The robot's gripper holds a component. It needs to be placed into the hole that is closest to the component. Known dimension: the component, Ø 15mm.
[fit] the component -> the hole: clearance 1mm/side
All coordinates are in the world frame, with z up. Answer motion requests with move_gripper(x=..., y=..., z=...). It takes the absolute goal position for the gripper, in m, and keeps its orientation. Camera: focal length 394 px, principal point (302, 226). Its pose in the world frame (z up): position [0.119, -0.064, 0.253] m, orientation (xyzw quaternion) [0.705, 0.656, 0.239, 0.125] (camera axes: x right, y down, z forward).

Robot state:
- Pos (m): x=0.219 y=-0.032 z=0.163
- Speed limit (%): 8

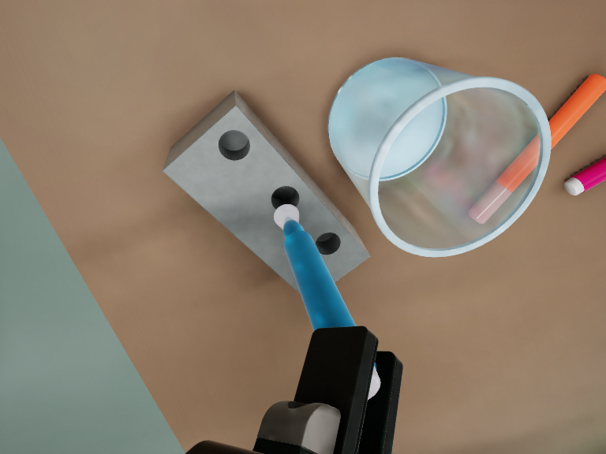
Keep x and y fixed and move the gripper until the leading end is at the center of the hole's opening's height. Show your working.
Now at x=0.219 y=-0.032 z=0.163
Move by x=0.000 y=0.000 z=-0.011
x: 0.219 + 0.000 = 0.219
y: -0.032 + 0.000 = -0.032
z: 0.163 - 0.011 = 0.152
So: move_gripper(x=0.219, y=-0.032, z=0.152)
